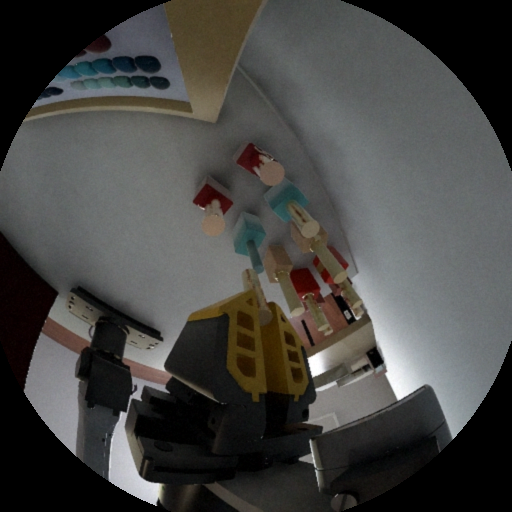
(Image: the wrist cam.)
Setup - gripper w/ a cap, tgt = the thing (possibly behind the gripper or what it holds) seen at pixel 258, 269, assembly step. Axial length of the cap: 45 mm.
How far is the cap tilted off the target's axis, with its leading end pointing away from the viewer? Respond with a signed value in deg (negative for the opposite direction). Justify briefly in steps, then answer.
If it were straight, the cap would be seen about 45° from end-on
It's seen about 37° from end-on
Its rear end leans 45 - 37 = 8° toward the viewer, so its leading end points away from the viewer
Answer: 8
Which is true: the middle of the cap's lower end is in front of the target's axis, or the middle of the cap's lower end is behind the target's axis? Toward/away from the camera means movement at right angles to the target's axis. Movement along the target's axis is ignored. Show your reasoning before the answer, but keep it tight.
Leading end at (249, 275), target at (258, 269)
Gap along the axis ≈ 5.6 mm
Pushed straight on, it lands at (247, 270)
Its miss has a component of 2.4 px toward the viewer
Scale that way ≈ 0.9 px/mm
Offset = 2.4 / 0.9 = 2.7 mm
Answer: In front
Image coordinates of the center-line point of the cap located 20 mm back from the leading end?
(253, 291)
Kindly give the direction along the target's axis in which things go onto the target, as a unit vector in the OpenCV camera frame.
[-0.20, -0.61, 0.77]
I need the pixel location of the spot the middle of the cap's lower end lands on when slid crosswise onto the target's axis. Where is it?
(260, 274)
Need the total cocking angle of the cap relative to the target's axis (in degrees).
8°
